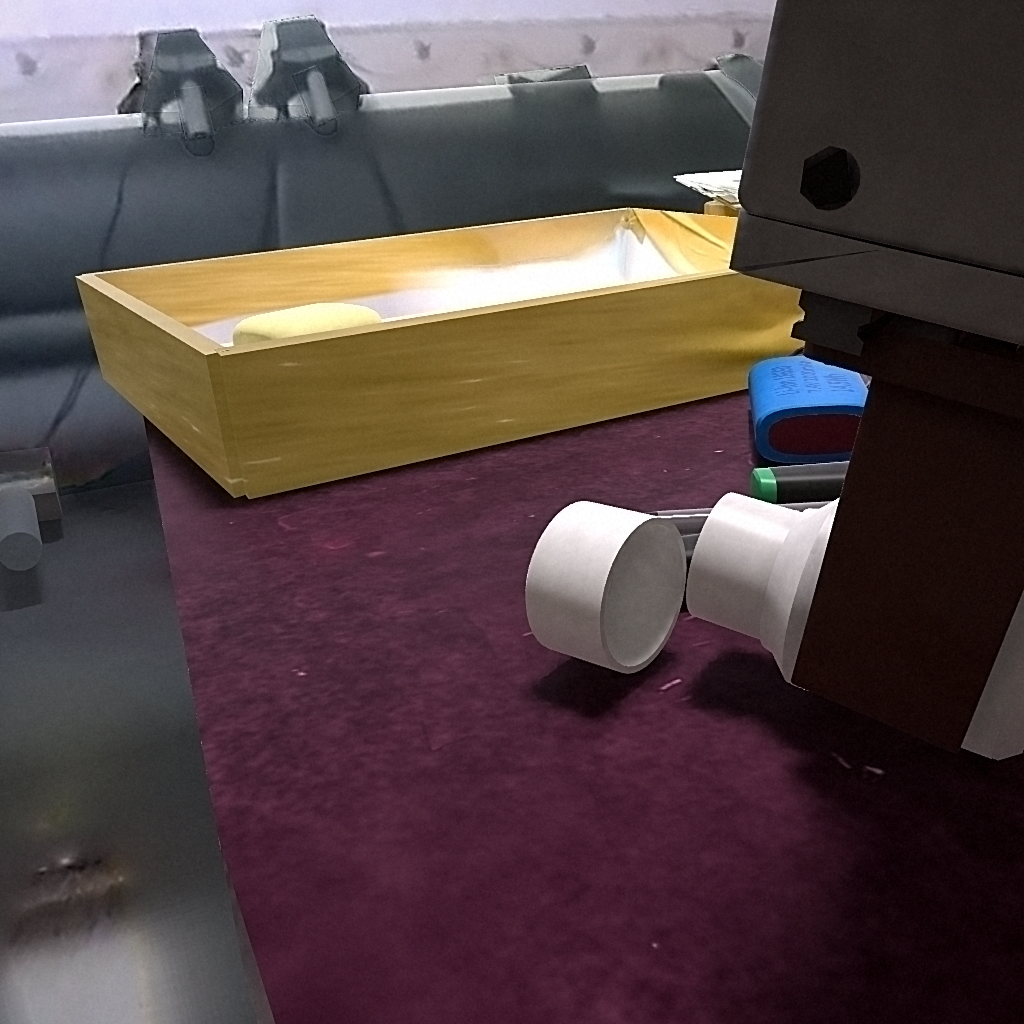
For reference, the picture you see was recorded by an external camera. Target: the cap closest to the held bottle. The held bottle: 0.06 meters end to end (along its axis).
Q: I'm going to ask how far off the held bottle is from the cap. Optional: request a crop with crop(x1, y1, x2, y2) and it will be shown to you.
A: crop(390, 250, 1020, 880)
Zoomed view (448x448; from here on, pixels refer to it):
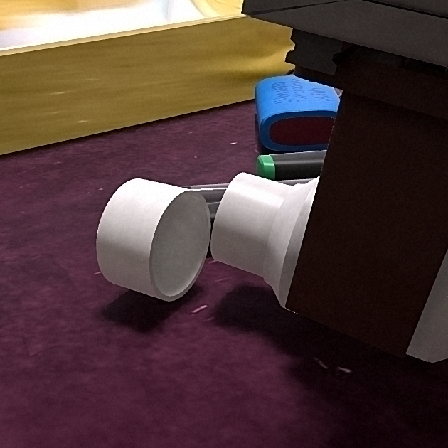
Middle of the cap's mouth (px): (181, 245)
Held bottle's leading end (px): (230, 216)
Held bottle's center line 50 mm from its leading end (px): (426, 279)
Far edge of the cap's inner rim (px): (205, 250)
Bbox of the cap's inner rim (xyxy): [152, 195, 208, 296]
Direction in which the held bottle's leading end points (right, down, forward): [-0.83, -0.28, 0.48]
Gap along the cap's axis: 8 mm
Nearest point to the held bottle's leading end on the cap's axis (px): (207, 252)
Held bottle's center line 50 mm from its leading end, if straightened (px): (426, 262)
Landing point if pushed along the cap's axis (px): (205, 210)
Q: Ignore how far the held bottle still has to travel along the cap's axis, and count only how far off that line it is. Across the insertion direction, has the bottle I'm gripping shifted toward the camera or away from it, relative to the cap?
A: It has shifted away from the camera.
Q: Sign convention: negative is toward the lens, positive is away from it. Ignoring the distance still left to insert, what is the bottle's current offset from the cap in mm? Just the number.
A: 8
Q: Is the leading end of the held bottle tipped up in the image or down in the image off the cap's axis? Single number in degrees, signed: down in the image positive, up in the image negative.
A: -4
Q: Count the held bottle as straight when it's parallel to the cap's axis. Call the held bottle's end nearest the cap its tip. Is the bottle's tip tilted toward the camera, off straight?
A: Yes.
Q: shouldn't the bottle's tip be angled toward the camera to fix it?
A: no
